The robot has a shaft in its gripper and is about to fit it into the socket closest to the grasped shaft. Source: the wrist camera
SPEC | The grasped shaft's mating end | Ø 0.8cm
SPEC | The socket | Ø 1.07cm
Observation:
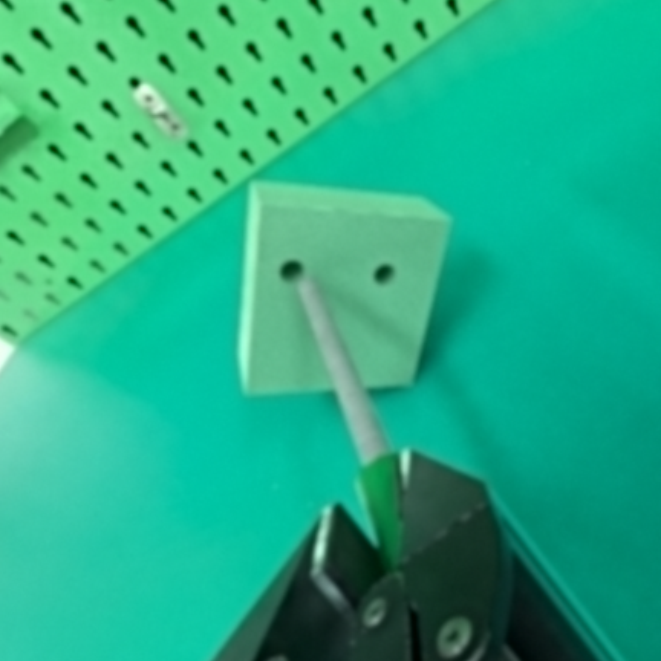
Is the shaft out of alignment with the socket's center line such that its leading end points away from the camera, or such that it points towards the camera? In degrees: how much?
6° towards
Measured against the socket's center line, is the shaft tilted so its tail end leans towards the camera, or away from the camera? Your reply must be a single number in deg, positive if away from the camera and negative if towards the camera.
6
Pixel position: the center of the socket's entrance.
(292, 271)
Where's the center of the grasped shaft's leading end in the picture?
(307, 282)
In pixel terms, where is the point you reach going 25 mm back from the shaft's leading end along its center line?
(321, 317)
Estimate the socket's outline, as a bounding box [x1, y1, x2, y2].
[279, 259, 305, 283]
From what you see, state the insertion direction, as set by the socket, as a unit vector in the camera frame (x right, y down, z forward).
[-0.33, -0.43, 0.84]
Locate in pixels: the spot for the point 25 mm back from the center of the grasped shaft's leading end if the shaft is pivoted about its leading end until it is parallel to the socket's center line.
(320, 311)
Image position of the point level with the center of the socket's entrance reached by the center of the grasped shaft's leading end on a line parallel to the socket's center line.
(301, 270)
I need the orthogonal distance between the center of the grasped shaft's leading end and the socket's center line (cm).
0.4
